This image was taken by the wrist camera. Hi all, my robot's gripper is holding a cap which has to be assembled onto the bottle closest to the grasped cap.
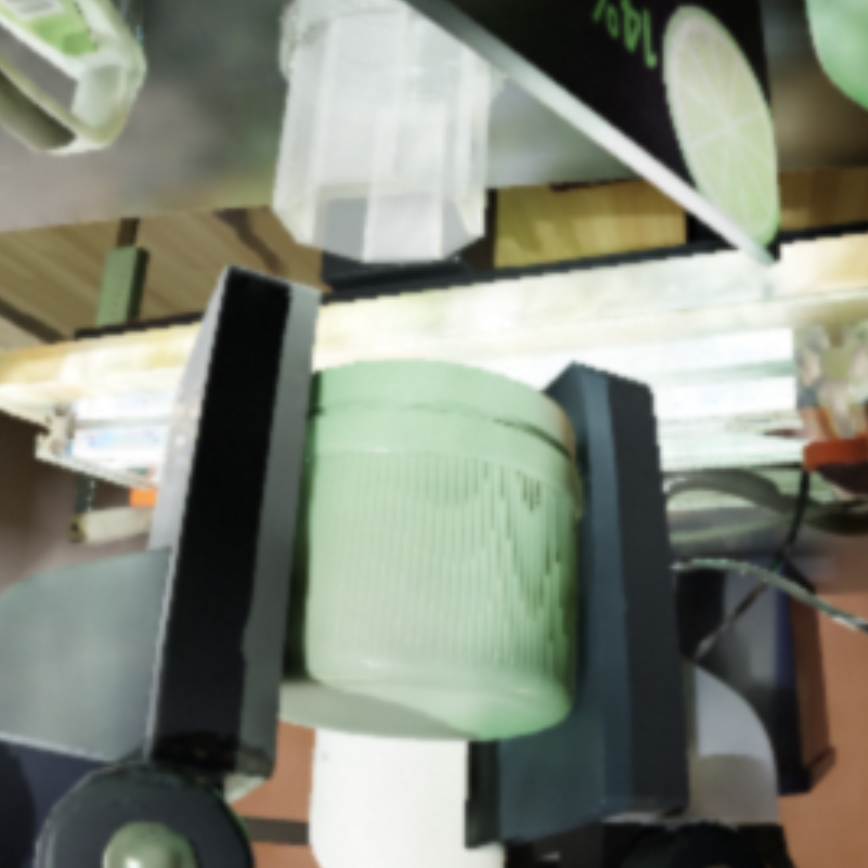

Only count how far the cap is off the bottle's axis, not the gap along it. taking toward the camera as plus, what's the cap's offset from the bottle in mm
+9.4 mm

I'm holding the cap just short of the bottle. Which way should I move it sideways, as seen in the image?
Left.

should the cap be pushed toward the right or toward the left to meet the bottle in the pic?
toward the left

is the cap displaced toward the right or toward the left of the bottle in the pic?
toward the right

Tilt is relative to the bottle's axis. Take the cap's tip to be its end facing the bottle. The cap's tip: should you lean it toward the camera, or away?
toward

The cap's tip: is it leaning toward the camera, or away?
away
